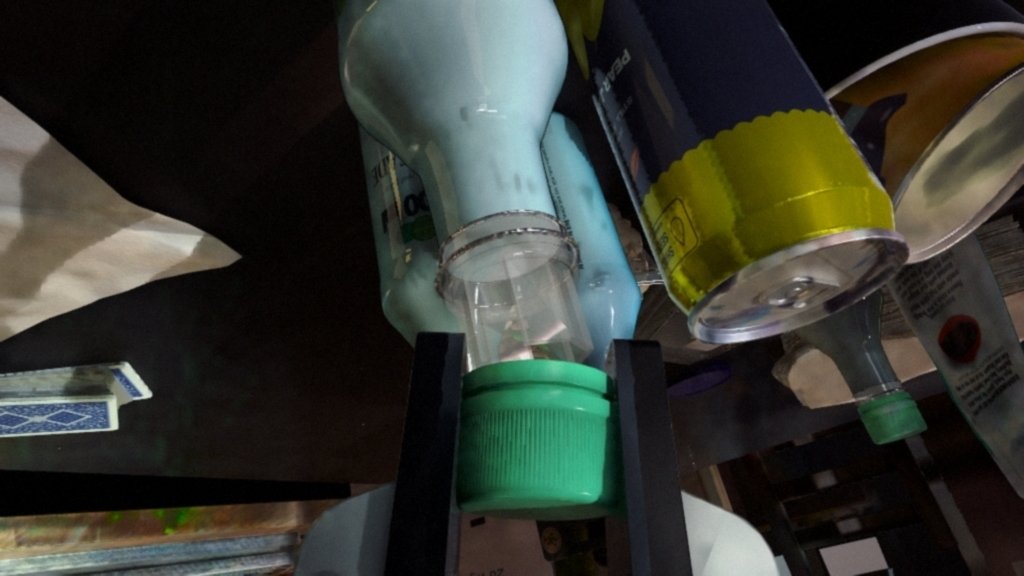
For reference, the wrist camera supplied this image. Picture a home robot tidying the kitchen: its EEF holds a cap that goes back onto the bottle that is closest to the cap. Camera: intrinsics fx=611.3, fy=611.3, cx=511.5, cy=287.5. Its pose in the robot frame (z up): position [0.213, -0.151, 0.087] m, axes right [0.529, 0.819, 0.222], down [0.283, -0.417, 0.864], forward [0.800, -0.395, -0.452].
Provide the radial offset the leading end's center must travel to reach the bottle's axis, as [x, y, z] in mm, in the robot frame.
[0.1, 0.0, 0.0]

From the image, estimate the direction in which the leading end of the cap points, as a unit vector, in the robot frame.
[0.13, 0.21, -0.97]

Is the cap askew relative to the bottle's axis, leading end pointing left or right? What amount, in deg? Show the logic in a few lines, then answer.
Leading end at [537, 386]
10 mm back along its center line: [536, 448]
If it were straight, that would be at [552, 447]
The difference has a component of 16.0 px left
At about 6.52 px/mm, that's 16.0 / 6.52 = 2.5 mm
Its rear end leans asin(2.5 / 10) = 14° that way, so its leading end points right
So: Right, 14 degrees
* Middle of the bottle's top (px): [532, 364]
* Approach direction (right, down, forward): [-0.22, -0.86, 0.45]
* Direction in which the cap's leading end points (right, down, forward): [0.03, -0.89, 0.46]
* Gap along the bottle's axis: 3.7 mm
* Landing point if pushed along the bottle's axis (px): [531, 364]
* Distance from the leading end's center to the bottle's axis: 0.1 mm
